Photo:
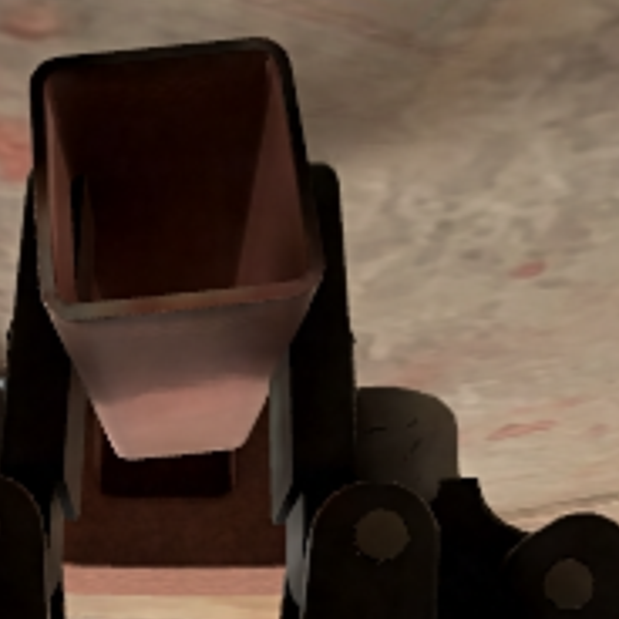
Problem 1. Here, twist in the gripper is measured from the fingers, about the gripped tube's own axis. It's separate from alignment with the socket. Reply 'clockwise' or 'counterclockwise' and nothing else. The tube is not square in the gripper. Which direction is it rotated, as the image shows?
counterclockwise

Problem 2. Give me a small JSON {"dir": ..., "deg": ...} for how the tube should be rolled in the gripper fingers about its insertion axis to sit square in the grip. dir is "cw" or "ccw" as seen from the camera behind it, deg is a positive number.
{"dir": "cw", "deg": 7}

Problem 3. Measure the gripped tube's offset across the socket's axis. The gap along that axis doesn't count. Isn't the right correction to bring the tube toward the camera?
Yes

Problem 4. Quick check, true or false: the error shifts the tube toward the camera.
False

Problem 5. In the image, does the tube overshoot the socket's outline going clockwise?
No.

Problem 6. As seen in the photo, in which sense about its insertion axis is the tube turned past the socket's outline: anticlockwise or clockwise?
anticlockwise

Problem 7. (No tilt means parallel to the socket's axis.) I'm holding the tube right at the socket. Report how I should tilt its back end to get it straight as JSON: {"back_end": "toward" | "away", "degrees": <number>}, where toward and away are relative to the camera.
{"back_end": "away", "degrees": 10}

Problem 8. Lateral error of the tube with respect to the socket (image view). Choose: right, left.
Right
